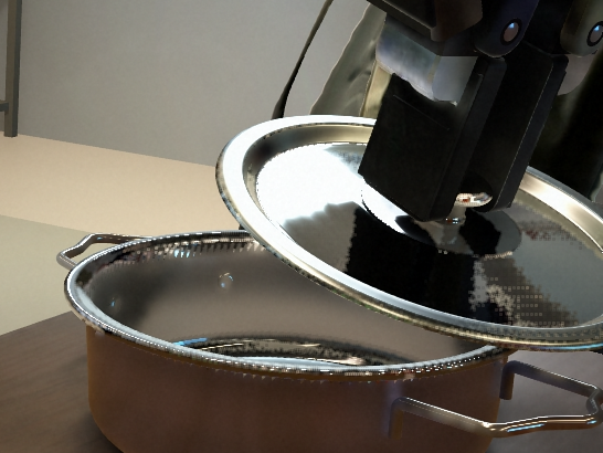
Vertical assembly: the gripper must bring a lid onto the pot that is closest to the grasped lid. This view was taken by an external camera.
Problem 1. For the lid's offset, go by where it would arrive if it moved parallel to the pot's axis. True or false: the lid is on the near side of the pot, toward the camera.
False

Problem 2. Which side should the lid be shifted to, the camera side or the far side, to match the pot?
The camera side, 12.5 mm.

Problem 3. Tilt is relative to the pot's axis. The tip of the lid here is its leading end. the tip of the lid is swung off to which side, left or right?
left

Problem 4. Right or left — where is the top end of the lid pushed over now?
It is pushed over to the right.

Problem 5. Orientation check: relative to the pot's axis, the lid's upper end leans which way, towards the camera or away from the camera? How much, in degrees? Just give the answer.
towards, 11°

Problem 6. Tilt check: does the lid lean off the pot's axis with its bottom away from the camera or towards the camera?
away

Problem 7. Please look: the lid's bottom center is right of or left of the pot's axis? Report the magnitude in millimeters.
right, 27.9 mm

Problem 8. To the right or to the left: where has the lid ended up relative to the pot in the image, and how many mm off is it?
To the right, 27.9 mm
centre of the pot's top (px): [299, 289]
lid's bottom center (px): [435, 229]
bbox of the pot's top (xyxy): [63, 229, 536, 372]
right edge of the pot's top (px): [537, 311]
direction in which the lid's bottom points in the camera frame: [-0.24, 0.88, 0.42]
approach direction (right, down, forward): [-0.06, 0.97, 0.22]
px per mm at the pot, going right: 4.7
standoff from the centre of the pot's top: 12.6 mm
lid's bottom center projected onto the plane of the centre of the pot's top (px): [430, 284]
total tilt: 16°
